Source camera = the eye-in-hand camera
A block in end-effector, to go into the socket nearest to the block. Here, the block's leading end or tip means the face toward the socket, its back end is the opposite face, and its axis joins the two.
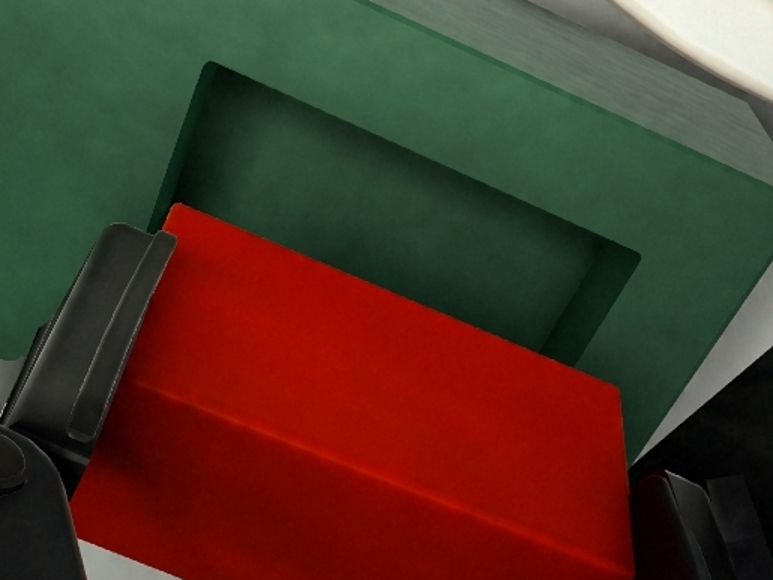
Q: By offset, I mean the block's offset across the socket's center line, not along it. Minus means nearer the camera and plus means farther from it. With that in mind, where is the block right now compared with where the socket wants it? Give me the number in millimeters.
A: +7.6 mm
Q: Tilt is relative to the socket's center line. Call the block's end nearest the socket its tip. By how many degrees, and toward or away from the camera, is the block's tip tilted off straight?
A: 12 degrees, toward the camera.
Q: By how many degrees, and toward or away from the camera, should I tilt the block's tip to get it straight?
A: 12 degrees, away from the camera.
